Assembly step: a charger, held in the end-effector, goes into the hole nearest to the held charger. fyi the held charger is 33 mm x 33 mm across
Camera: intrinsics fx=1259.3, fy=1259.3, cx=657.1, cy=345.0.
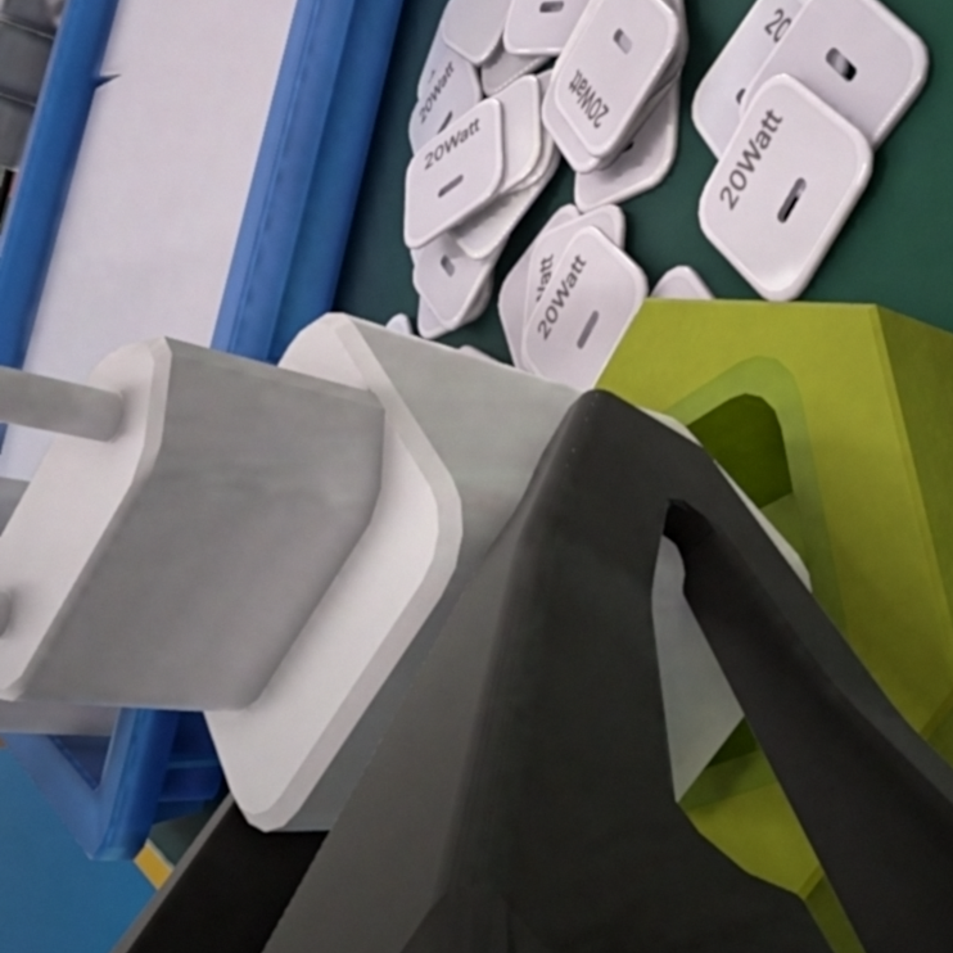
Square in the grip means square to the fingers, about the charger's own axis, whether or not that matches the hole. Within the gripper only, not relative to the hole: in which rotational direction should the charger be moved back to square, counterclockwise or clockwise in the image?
Clockwise
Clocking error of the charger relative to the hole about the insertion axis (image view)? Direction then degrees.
CCW 30.9 deg
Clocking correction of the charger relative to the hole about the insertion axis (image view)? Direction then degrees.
CW 30.9 deg
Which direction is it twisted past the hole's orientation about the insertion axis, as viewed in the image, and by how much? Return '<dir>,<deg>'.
counterclockwise,30.9
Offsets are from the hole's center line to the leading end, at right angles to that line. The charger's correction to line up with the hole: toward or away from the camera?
Away
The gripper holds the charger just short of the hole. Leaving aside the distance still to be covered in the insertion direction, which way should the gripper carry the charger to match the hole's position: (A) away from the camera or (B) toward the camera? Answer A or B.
A
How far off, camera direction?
5.1 mm too close to the camera.
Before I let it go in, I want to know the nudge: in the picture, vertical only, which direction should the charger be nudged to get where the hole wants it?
Up
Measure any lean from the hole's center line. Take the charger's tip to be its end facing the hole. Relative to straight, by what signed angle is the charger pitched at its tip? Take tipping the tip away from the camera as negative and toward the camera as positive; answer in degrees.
-7.8°
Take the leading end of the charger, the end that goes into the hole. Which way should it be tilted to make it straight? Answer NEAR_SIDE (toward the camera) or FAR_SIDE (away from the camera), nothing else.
NEAR_SIDE
